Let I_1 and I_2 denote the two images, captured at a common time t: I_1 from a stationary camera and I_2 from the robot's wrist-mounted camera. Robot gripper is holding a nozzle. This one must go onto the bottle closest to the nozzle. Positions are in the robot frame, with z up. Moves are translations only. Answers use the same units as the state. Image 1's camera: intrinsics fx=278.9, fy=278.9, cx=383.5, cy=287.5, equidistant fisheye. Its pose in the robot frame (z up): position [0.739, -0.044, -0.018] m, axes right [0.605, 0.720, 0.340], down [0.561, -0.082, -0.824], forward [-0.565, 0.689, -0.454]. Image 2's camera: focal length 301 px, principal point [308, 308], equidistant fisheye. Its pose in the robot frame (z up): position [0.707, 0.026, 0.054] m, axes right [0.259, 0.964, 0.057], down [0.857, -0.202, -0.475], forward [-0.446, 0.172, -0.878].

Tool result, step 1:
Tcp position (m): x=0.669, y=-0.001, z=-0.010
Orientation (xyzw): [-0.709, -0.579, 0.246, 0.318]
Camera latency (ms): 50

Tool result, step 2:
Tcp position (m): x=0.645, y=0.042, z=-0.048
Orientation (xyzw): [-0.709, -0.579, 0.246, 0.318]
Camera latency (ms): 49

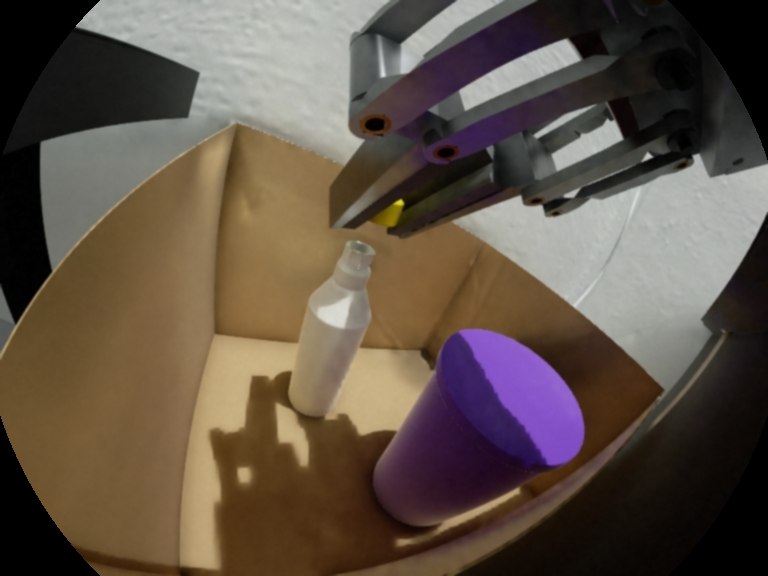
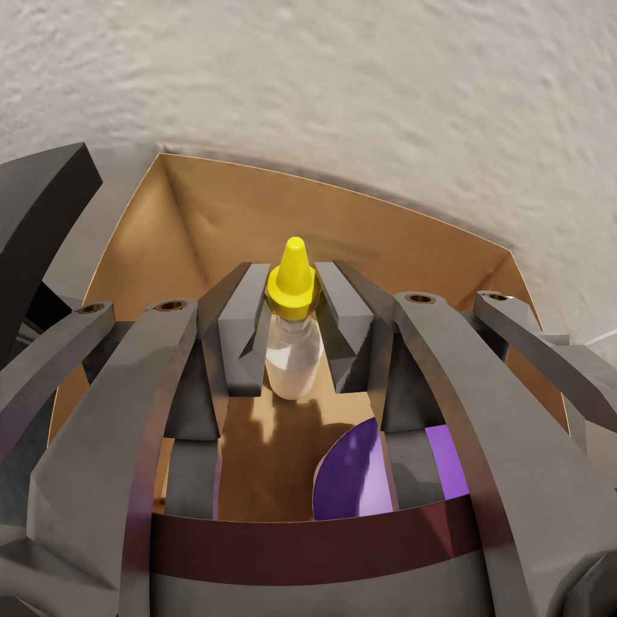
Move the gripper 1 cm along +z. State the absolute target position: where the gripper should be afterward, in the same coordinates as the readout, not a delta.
x=0.645, y=0.042, z=-0.038
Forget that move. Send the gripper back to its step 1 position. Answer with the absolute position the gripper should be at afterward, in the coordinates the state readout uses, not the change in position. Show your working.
Now at x=0.645, y=0.042, z=-0.048
Move by x=0.024, y=-0.043, z=0.038
x: 0.645 + 0.024 = 0.669
y: 0.042 - 0.043 = -0.001
z: -0.048 + 0.038 = -0.010
Final answer: x=0.669, y=-0.001, z=-0.010
